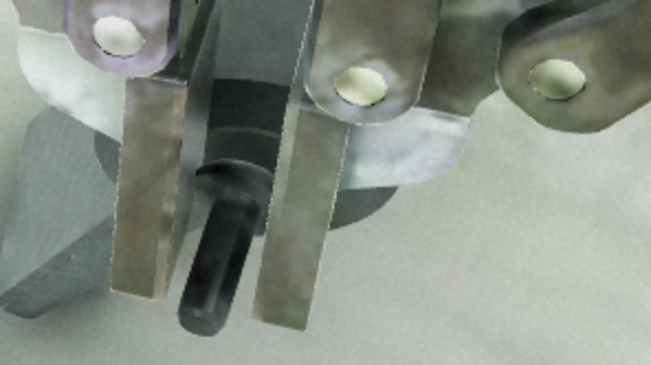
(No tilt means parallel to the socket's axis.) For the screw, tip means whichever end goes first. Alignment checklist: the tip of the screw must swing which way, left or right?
left
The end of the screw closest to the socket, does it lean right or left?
It leans right.
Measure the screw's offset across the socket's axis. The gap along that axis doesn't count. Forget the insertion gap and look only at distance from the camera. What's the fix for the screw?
Move it away from the camera.
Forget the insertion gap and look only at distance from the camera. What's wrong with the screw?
Too close to the camera.
